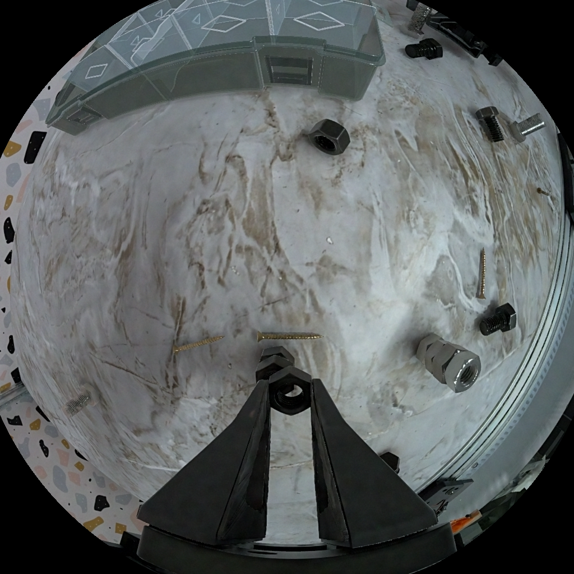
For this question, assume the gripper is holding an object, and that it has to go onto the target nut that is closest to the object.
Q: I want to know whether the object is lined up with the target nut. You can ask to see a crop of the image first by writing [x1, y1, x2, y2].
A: [230, 310, 360, 440]
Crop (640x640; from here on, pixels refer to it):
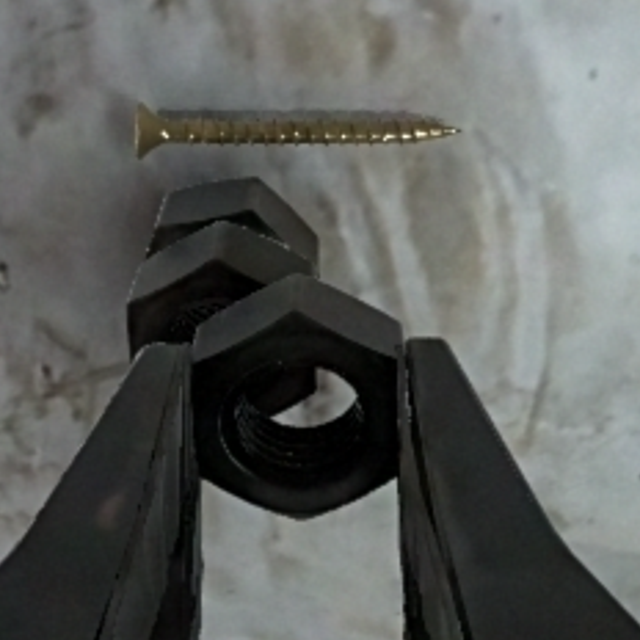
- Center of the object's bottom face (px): [301, 372]
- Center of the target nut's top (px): [221, 355]
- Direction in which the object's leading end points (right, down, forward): [0.04, -0.01, 1.00]
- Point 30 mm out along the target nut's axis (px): [191, 531]
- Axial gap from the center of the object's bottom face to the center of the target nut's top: 6 mm
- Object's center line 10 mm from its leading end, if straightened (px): [299, 427]
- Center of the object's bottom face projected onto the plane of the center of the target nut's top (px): [302, 343]
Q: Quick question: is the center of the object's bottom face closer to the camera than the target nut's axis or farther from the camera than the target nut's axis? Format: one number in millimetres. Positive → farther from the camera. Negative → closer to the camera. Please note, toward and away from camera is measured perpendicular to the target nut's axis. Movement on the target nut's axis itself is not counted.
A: -3
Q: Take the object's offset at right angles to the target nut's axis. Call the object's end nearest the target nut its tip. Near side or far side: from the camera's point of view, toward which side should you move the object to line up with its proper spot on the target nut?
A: Far side
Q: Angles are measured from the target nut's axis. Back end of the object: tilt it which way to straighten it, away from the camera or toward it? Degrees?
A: Away from the camera, 7°
